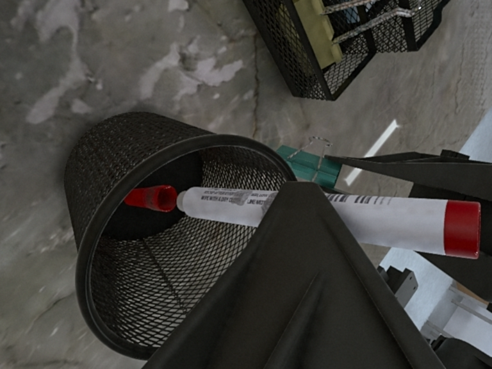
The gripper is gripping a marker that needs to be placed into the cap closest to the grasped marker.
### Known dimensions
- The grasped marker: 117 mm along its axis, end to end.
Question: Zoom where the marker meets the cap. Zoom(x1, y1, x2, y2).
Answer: zoom(110, 150, 230, 270)
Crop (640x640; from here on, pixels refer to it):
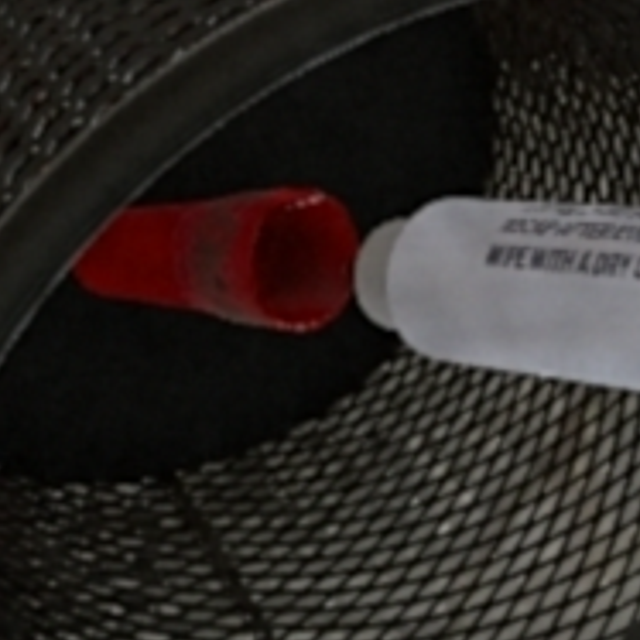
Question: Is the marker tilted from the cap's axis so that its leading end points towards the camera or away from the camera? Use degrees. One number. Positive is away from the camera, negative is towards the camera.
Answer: 5
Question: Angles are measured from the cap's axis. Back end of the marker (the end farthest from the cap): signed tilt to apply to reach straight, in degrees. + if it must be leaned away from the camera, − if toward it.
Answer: 5°
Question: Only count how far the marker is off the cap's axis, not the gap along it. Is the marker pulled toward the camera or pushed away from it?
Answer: pulled
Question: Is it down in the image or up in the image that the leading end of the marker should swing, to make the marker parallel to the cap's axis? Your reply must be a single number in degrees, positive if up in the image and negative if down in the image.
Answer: -2
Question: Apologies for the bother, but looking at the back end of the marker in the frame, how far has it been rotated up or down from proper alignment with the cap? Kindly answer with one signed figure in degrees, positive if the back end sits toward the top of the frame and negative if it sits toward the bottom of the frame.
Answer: -2°
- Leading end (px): [346, 268]
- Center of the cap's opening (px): [305, 259]
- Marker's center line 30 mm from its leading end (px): [572, 291]
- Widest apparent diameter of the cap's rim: 126 px
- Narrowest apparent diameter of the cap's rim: 100 px
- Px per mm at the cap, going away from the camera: 8.0
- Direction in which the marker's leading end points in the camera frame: [-0.76, -0.02, 0.65]
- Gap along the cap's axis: 12 mm
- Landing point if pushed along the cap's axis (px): [260, 265]
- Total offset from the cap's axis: 6 mm
